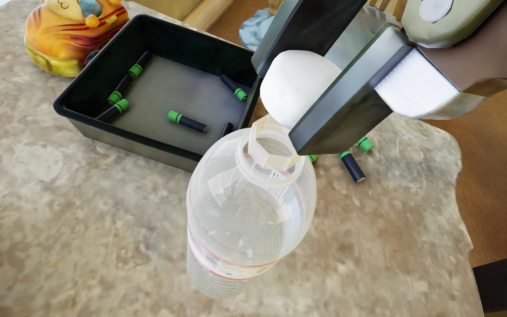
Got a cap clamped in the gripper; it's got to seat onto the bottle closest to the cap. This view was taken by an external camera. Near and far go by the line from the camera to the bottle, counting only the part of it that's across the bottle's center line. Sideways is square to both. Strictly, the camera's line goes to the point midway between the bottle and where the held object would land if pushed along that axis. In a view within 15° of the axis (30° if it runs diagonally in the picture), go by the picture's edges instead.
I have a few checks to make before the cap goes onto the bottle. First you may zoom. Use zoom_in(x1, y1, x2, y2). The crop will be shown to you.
zoom_in(220, 60, 350, 190)
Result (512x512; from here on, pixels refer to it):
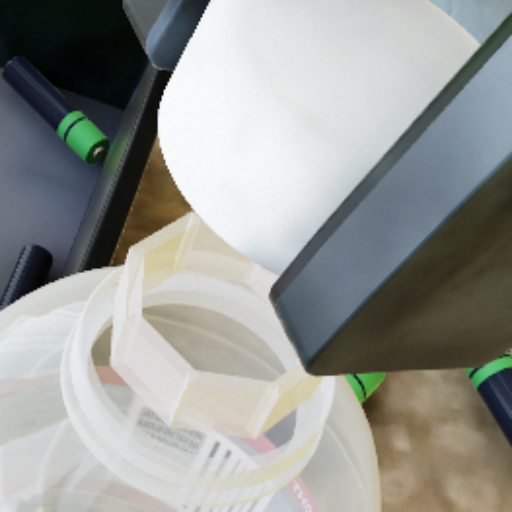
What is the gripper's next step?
Tilt the cap's upper end 6.3° left and 4.3° toward the camera, pivoting on its bottom. Then guide it straight on.
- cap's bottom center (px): [312, 168]
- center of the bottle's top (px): [233, 299]
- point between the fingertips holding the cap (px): [297, 181]
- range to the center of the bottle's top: 10.7 cm
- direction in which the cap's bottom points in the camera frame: [-0.32, 0.54, 0.78]
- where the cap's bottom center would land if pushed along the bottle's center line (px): [251, 298]
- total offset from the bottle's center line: 1.8 mm
